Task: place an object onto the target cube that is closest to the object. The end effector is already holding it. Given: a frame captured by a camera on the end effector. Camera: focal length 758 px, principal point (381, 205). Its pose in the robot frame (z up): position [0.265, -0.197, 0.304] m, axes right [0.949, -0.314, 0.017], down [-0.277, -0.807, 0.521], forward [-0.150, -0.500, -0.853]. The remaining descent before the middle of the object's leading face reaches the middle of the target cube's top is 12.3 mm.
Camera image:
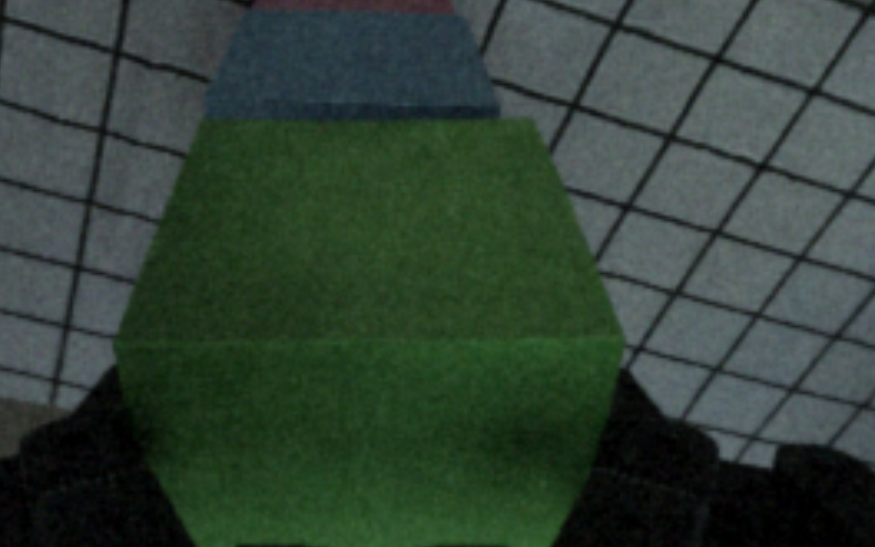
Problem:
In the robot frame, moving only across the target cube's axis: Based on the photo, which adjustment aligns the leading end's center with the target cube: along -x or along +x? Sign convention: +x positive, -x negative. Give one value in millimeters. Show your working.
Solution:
Move right ≈ -5.0 mm, along [0.94, -0.34, 0.00]
Move farther from the camera ≈ 3.5 mm, along [-0.34, -0.94, 0.00]
x: -5.0 × 0.94 + 3.5 × -0.34 = -5.9 mm
Answer: -5.9

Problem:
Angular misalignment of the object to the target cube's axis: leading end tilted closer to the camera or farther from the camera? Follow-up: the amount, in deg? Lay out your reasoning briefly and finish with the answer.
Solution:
If it were straight, the object would be seen about 35° from end-on
It's seen about 36° from end-on
Its back end leans 36 - 35 = 1° farther from the camera, so its leading end points closer to the camera
Answer: Closer, 1°

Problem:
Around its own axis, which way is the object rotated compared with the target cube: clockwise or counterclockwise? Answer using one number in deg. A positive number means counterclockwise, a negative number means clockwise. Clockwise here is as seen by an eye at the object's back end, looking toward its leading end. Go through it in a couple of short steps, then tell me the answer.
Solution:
Across its leading end, its midline runs from (217, 248) to (517, 246)
Matched to the target cube, that would run from (217, 244) to (517, 250)
So it's rolled about 2° counterclockwise
Answer: 2

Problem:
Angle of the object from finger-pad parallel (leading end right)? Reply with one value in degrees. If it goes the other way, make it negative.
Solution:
-1

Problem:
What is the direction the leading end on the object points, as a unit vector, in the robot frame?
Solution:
[0.00, 0.02, -1.00]

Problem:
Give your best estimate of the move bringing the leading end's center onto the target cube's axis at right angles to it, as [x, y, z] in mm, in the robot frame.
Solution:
[-5.9, -1.6, 0.0]

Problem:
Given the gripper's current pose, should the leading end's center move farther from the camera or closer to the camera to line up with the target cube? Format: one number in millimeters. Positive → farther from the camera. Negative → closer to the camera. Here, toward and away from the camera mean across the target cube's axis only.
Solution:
3.5

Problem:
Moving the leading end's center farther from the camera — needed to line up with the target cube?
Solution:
Yes

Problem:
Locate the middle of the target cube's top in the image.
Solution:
(348, 231)

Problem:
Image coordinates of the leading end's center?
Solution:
(368, 247)

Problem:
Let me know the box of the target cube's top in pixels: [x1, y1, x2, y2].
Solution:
[197, 96, 503, 340]

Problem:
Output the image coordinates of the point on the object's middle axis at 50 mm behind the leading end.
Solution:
(370, 404)

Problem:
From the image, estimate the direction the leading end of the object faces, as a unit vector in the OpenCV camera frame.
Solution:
[-0.02, -0.54, 0.84]

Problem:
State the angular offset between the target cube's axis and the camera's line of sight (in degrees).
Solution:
33°

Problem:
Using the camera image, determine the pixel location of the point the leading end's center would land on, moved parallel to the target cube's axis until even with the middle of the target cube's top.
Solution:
(368, 219)
